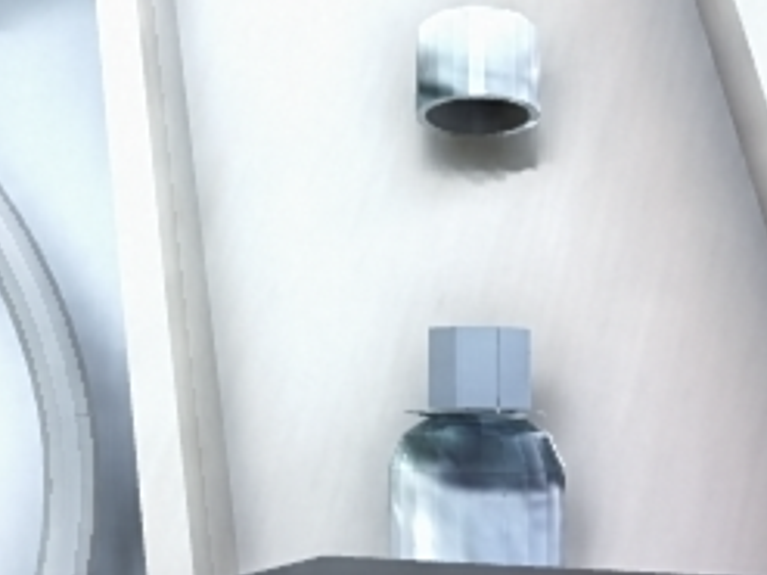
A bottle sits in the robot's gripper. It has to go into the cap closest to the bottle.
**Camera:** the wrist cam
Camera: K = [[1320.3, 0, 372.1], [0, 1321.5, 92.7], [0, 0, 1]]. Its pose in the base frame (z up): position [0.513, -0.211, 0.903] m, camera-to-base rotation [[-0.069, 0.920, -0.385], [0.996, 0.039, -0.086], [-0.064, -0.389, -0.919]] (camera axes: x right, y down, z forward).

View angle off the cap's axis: 70°
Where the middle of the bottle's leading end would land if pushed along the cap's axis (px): [478, 93]
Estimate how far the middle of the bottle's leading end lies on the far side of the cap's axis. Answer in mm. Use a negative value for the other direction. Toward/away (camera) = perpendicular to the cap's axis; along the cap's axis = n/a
-9.0
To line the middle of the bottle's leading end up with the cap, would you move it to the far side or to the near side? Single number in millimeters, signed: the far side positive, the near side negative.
9.0
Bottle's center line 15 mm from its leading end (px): [480, 452]
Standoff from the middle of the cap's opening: 31.8 mm
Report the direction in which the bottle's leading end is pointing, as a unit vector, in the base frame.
[-0.98, -0.04, 0.17]
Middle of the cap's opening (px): [477, 116]
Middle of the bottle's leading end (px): [479, 329]
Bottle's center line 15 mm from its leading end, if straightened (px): [480, 451]
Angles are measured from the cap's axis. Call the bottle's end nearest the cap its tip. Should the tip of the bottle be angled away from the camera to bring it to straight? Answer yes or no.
yes
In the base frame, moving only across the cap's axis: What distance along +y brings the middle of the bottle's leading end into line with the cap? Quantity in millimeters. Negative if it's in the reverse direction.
0.0
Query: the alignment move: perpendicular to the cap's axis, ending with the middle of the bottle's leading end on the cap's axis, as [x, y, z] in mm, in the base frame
[-0.3, 0.0, -9.0]
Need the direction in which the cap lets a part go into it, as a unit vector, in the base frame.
[-1.00, -0.04, 0.03]
